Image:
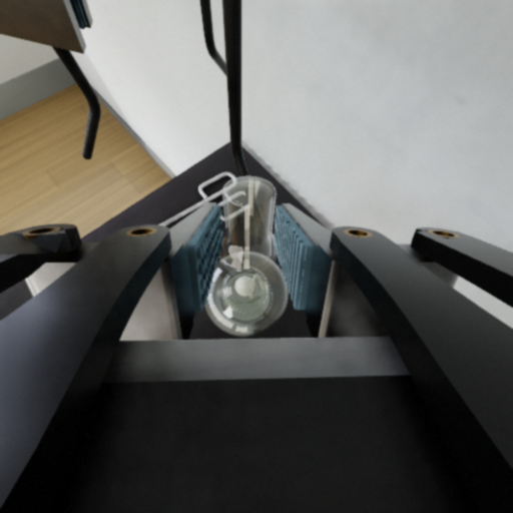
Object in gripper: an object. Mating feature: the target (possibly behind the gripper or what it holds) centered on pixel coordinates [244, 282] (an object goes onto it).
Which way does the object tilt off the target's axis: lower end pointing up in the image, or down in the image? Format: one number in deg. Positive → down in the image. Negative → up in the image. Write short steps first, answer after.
Lower end at (248, 250)
30 mm back along its center line: (249, 207)
If it were straight, that would be at (248, 229)
The difference has a component of 25.5 px up in the image
At about 1.94 px/mm, that's 25.5 / 1.94 = 13.1 mm
Its top leans asin(13.1 / 30) = 26° that way, so its lower end points down in the image
Final answer: +26
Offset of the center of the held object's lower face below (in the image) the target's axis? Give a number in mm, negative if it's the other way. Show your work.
Lower end at (248, 250), target at (244, 282)
Gap along the axis ≈ 55.7 mm
Pushed straight on, it lands at (248, 271)
Its miss has a component of 11.7 px up in the image
Scale that way ≈ 1.19 px/mm
Offset = 11.7 / 1.19 = 9.8 mm
Final answer: -9.8
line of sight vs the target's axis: 10°
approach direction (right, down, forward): [-0.03, 0.28, 0.96]
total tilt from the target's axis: 26°
